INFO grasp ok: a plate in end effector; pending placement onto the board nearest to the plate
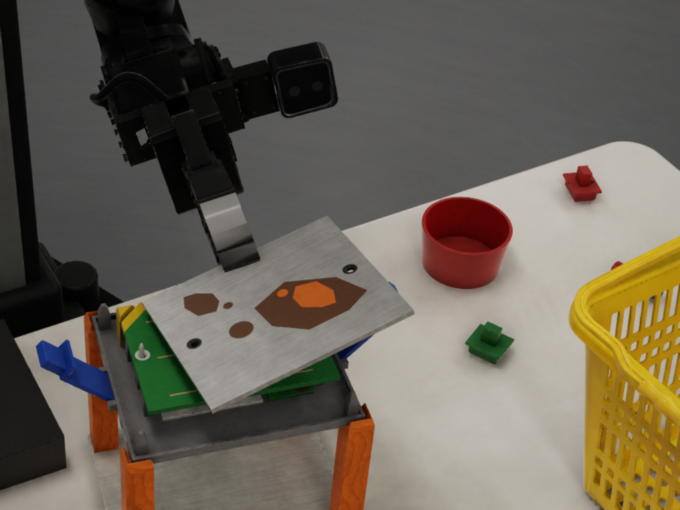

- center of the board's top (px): (226, 340)
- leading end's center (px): (274, 310)
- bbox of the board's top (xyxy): [123, 279, 339, 408]
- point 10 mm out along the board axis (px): (226, 329)
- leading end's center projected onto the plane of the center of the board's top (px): (272, 347)
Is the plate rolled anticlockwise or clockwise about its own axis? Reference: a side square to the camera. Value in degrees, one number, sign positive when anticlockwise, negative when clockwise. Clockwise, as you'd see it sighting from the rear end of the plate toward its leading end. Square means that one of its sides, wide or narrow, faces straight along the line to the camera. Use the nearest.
13
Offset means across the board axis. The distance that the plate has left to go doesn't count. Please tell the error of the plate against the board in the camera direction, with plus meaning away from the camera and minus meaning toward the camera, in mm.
-4.5 mm
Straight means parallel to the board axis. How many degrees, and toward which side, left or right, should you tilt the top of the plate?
16 degrees, right
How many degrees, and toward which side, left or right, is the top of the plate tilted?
16 degrees, left
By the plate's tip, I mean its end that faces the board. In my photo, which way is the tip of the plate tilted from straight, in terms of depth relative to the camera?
Toward the camera
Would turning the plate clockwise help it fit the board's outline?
Yes.
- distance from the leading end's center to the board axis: 30.9 mm
